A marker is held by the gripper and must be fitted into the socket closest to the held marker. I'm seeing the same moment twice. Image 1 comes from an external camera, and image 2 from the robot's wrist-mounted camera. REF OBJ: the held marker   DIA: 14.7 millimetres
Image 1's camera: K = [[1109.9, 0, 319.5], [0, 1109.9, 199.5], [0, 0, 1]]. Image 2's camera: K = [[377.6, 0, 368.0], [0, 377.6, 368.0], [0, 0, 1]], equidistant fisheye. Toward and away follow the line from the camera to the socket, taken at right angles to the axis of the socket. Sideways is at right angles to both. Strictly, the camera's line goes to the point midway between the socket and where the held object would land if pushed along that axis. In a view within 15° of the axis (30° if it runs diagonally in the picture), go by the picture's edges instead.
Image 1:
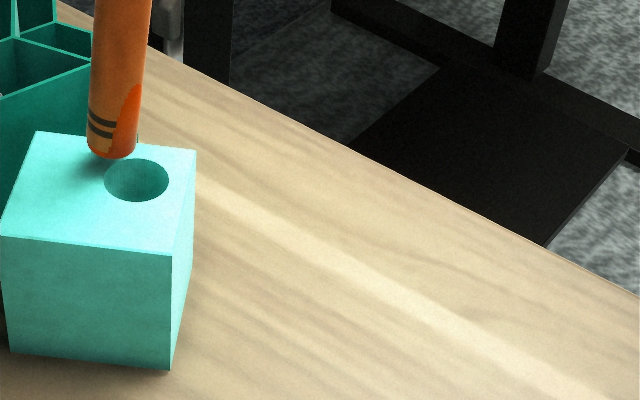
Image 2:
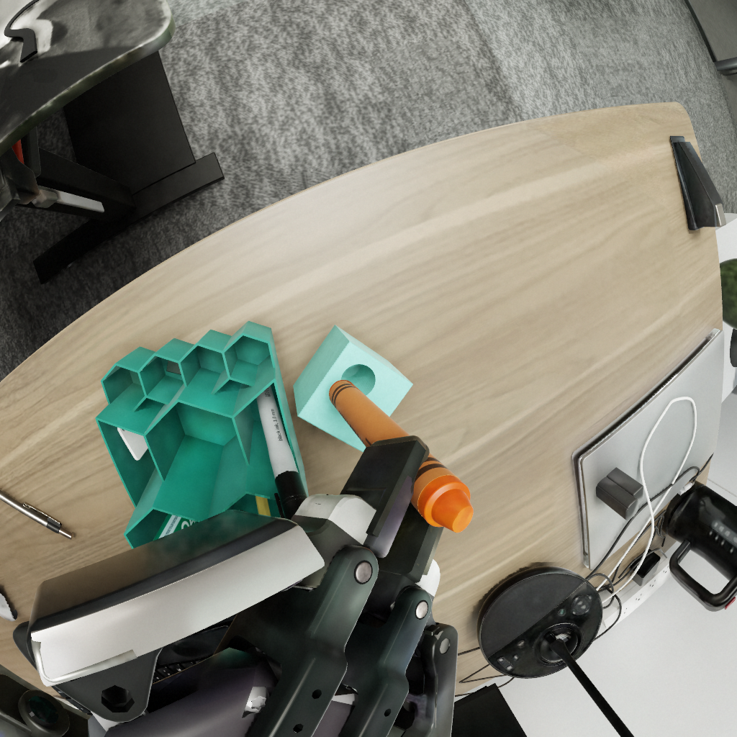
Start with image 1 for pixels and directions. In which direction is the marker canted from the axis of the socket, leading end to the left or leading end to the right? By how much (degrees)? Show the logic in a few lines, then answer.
Leading end at (111, 142)
30 mm back along its center line: (118, 65)
If it were straight, that would be at (108, 60)
The difference has a component of 9.5 px to the right
At about 3.69 px/mm, that's 9.5 / 3.69 = 2.6 mm
Its tail end leans asin(2.6 / 30) = 5° that way, so its leading end points to the left
Answer: left, 5°
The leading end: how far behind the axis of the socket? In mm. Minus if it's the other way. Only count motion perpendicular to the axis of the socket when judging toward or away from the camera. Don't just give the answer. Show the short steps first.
Image 1: leading end at (111, 142), socket at (136, 179)
Image 2: leading end at (342, 392), socket at (358, 381)
Let g be the gap along the axis, d the offset away from image 1's camera, and s the offset to the right in image 1
s ≈ -7.0 mm
In image 1 it looks 10.9 mm out along the axis: 0.74 g + 0.68 d + 0.01 s = 10.9
In image 2 it looks 0.3 mm out along the axis: 0.37 g - 0.77 d - 0.52 s = 0.3
Solving: g = 7.5 mm, d = 8.0 mm
Answer: 8.0
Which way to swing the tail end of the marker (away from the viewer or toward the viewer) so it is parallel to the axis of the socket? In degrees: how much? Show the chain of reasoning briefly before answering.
Leading end at (111, 142)
30 mm back along its center line: (118, 65)
If it were straight, that would be at (108, 60)
The difference has a component of 4.2 px toward the viewer
At about 2.18 px/mm, that's 4.2 / 2.18 = 1.9 mm
Its tail end leans asin(1.9 / 30) = 4° that way, so its leading end points away from the viewer
Answer: away, 4°
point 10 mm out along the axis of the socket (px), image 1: (136, 154)
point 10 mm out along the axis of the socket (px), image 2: (362, 387)
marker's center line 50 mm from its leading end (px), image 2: (374, 428)
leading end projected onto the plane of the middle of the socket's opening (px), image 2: (339, 388)
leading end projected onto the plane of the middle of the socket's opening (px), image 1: (112, 162)
